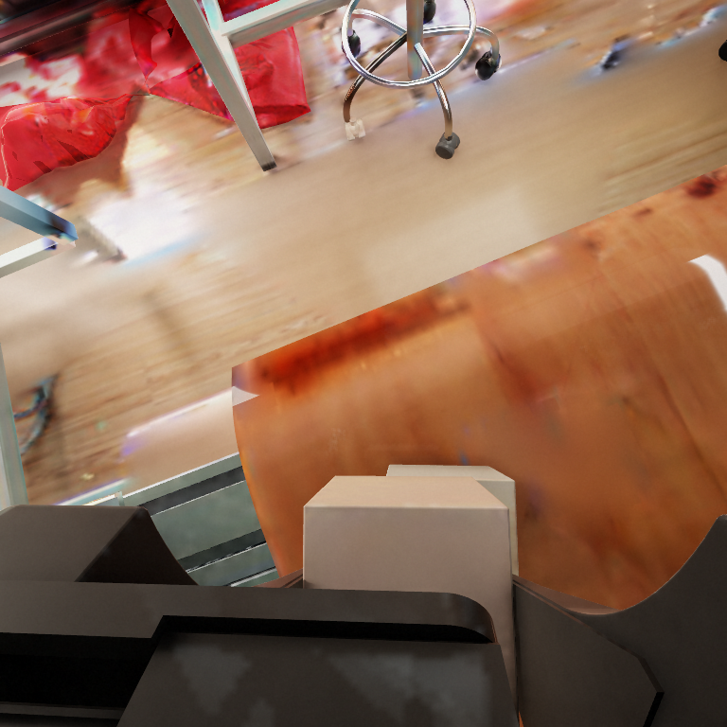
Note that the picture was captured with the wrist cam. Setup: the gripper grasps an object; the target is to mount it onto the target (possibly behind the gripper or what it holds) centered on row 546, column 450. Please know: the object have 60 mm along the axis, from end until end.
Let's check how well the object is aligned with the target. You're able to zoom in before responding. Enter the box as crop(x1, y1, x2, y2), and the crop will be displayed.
crop(250, 377, 600, 727)
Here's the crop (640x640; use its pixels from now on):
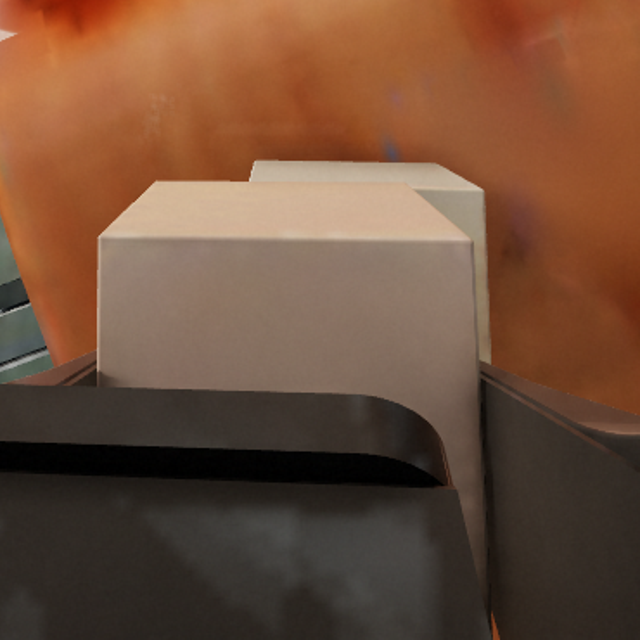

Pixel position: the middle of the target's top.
(366,309)

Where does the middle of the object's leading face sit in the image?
(281,312)

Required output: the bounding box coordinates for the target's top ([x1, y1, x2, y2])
[246, 183, 496, 444]

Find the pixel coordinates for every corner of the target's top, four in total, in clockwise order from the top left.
(246,183), (486,188), (496,444), (246,432)

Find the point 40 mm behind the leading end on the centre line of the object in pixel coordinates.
(283,383)

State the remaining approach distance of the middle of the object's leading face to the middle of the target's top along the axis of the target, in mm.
15.4 mm

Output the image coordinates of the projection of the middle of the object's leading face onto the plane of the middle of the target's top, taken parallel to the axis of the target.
(281,293)

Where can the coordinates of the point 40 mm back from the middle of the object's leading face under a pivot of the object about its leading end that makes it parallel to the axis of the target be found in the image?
(281,381)

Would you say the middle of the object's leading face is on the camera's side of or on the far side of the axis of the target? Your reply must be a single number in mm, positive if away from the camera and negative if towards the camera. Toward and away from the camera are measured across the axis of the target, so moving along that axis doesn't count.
-7.1

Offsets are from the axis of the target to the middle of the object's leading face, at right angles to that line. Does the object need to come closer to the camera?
No.

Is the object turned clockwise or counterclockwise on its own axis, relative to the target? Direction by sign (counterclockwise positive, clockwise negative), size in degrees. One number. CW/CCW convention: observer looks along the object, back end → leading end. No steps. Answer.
1
